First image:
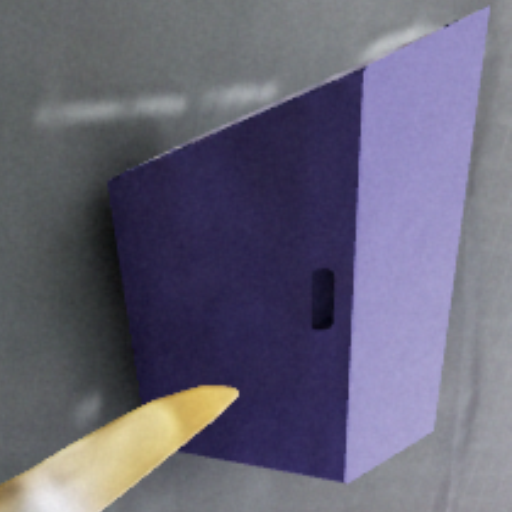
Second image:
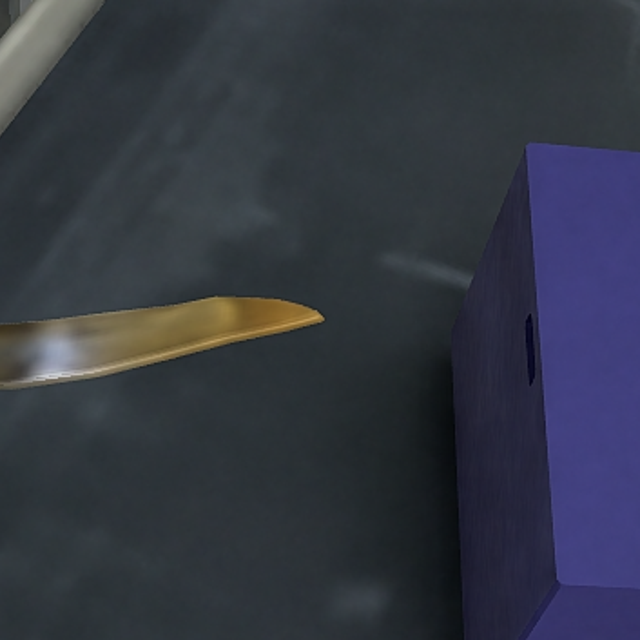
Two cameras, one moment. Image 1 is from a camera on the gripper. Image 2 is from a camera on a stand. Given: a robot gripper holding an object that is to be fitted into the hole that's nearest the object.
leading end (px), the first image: [239, 388]
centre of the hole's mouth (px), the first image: [322, 300]
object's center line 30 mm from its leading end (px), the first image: [58, 484]
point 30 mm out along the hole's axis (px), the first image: [180, 378]
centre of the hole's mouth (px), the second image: [530, 348]
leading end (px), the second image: [324, 314]
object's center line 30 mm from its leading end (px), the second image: [75, 330]
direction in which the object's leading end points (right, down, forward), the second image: [1.00, -0.07, 0.04]
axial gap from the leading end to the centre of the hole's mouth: 27.8 mm
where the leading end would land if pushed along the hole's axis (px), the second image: [547, 330]
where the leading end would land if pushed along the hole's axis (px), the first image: [379, 309]
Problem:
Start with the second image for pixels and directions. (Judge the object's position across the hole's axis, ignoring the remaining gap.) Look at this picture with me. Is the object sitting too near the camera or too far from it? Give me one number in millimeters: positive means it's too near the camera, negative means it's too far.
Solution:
+8.2 mm
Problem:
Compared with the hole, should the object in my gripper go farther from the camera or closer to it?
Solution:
It should go farther from the camera.
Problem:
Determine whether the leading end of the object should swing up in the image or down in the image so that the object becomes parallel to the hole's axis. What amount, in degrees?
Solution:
down, 8.0°
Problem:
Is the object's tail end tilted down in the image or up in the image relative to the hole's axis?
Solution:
down
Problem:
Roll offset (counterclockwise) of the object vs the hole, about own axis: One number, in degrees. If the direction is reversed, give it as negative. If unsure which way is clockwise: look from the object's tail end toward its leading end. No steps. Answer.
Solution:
20.8
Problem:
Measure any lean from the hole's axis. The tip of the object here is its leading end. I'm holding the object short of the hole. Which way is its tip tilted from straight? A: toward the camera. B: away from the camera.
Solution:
A
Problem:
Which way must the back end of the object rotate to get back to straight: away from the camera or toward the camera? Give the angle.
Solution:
Toward the camera, 6.7°
